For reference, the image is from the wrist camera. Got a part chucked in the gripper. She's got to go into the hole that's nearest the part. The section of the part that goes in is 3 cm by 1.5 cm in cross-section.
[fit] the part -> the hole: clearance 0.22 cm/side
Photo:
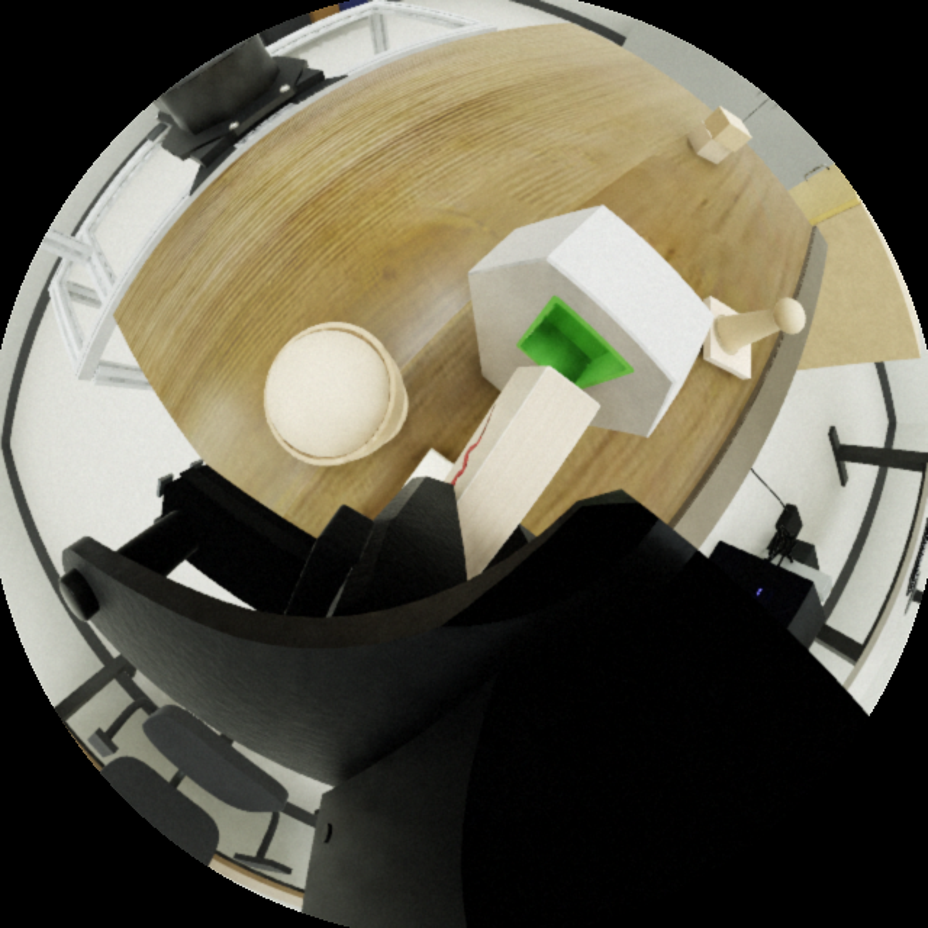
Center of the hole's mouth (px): (564, 354)
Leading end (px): (554, 382)
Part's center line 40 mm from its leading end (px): (468, 509)
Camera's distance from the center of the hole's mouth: 8.2 cm
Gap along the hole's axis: 6 mm
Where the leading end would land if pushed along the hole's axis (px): (567, 366)
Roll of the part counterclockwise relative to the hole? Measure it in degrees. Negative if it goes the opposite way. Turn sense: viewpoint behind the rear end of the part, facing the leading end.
-7
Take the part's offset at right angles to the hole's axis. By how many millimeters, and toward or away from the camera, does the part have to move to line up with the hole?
5 mm toward the camera.
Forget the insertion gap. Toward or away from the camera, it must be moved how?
Toward the camera
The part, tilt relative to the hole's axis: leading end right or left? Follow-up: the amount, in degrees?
Left, 6 deg
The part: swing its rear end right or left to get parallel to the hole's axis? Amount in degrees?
Left, 6 deg
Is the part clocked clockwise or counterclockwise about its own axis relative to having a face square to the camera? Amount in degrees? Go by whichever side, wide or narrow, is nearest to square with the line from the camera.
Clockwise, 16 deg
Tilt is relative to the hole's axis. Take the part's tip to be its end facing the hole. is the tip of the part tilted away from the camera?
no
